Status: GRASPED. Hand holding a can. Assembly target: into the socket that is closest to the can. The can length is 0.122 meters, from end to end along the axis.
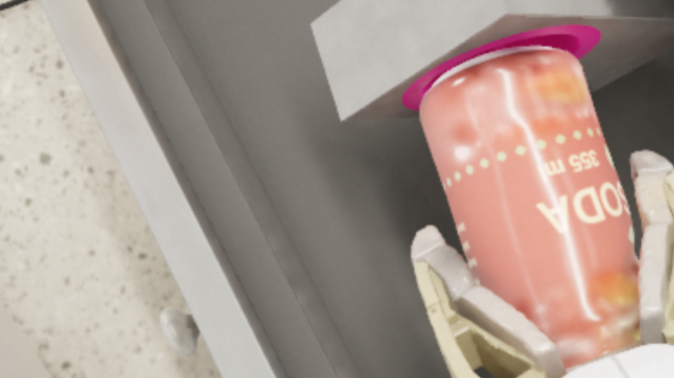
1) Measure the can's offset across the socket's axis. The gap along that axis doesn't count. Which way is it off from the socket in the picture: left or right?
Left

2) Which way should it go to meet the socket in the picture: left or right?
Right
